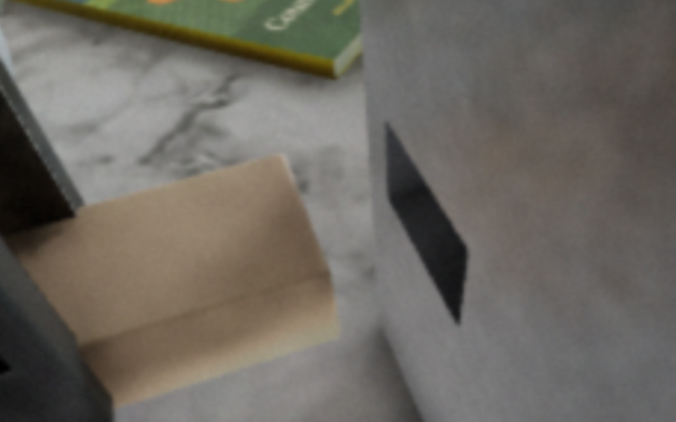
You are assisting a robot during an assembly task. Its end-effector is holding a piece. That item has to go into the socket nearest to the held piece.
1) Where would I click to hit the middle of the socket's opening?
(420, 219)
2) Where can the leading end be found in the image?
(312, 241)
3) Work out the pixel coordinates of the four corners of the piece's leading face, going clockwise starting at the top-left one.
(283, 149), (332, 273), (343, 338), (298, 217)
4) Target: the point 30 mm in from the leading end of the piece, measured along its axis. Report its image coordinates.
(100, 302)
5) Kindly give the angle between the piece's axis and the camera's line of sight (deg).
85°
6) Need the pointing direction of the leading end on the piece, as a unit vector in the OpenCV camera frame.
[0.95, -0.28, 0.13]
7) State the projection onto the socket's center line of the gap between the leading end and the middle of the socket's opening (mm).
14.3 mm
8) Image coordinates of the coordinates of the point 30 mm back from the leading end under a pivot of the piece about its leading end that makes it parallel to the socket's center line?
(100, 303)
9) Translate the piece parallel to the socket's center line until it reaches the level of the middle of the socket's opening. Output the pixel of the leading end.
(406, 213)
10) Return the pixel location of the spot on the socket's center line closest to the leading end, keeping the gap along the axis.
(319, 249)
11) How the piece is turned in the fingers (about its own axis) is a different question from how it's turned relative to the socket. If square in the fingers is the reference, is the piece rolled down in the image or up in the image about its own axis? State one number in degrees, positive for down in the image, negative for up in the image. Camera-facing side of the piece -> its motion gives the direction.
-2
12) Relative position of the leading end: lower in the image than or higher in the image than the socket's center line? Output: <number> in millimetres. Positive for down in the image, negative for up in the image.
-1.4
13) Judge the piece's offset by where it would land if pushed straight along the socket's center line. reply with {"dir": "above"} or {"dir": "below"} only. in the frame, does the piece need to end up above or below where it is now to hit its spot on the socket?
{"dir": "below"}
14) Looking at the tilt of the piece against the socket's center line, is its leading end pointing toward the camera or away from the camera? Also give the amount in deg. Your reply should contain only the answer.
0°
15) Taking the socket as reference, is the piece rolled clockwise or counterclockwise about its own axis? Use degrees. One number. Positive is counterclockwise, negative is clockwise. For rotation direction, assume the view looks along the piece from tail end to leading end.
1
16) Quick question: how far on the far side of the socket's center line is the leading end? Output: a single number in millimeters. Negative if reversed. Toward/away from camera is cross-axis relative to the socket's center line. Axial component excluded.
6.4
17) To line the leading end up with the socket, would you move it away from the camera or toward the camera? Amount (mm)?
Toward, 6.4 mm
